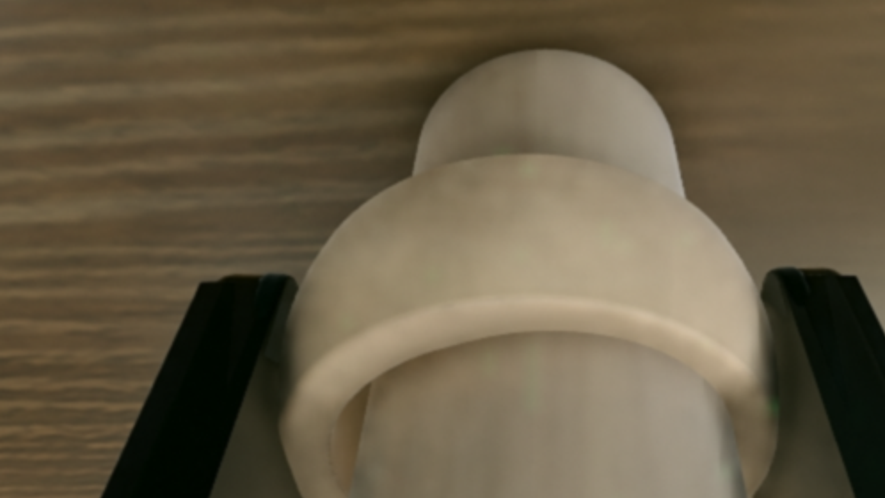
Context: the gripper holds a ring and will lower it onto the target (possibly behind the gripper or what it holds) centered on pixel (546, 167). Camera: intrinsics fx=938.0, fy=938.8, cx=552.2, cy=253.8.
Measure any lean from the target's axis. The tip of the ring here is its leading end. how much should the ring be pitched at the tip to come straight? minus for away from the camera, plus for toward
-6.4°
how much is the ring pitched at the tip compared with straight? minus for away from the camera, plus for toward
+6.4°
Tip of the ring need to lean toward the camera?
No
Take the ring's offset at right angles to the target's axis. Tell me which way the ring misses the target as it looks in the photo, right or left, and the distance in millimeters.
Left, 1.7 millimeters
